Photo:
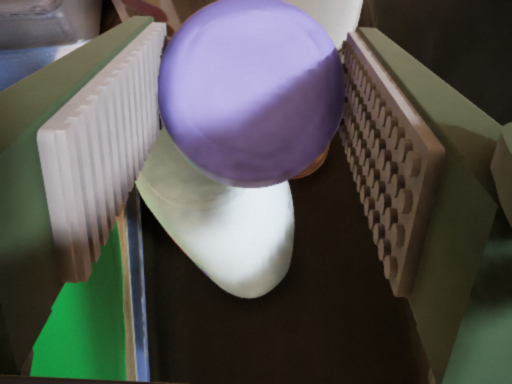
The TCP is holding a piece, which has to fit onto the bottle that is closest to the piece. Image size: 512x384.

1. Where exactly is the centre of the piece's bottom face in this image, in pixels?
(250,103)
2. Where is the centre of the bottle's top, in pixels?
(192,137)
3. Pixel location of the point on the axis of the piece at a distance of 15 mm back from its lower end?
(251,84)
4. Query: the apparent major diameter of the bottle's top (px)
125 px
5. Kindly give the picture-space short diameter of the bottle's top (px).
113 px
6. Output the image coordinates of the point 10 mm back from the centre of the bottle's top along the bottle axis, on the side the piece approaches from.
(186,123)
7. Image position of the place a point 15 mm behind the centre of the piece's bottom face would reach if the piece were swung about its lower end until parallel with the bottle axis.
(246,70)
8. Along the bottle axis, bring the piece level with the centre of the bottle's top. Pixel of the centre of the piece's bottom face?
(255,147)
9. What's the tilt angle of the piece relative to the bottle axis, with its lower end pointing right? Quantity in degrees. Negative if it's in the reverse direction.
-1
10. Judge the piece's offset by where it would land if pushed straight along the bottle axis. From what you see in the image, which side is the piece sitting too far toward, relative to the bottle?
The right
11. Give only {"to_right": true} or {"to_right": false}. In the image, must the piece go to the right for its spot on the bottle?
{"to_right": false}
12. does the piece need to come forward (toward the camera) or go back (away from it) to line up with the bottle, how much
back, 8.5 mm
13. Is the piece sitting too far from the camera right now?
No
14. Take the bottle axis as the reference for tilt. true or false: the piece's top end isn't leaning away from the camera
true
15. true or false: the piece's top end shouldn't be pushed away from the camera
false
